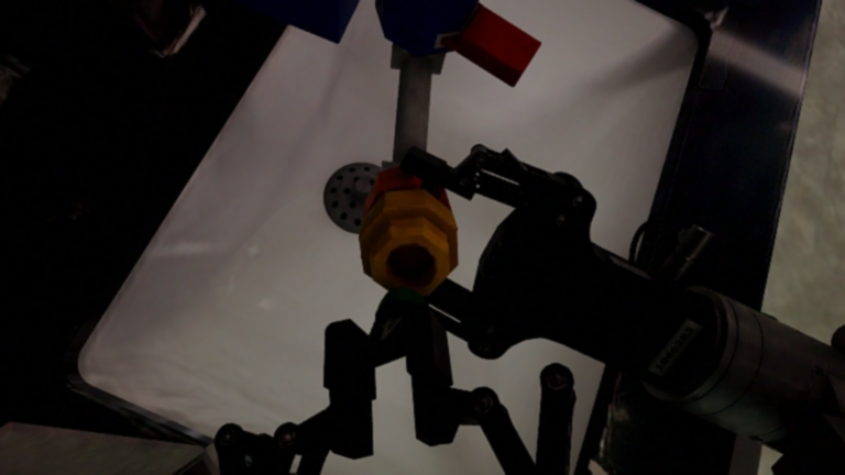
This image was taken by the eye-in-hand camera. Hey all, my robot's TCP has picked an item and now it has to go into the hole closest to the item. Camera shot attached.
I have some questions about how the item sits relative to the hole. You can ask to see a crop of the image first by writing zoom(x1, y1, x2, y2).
zoom(290, 220, 490, 420)
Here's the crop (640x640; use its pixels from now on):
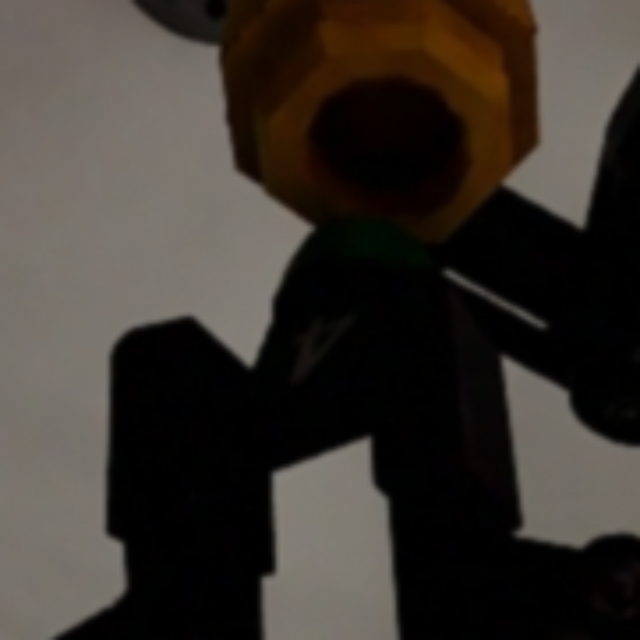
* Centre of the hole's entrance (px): (384, 152)
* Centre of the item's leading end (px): (367, 276)
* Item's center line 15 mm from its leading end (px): (345, 348)
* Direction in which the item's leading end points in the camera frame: [0.11, -0.33, 0.94]
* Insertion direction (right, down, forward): [-0.04, -0.44, 0.90]
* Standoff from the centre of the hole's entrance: 9.4 mm
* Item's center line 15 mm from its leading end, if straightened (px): (369, 364)
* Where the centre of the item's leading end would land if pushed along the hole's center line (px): (366, 228)
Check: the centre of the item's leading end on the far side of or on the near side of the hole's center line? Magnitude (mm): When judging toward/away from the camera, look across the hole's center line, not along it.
Far side, 9.7 mm
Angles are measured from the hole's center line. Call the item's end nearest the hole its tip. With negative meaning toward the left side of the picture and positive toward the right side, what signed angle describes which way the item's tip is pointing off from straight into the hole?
+8.6°
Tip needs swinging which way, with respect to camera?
Toward the camera.
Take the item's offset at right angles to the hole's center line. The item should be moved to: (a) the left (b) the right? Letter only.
b
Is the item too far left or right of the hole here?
left
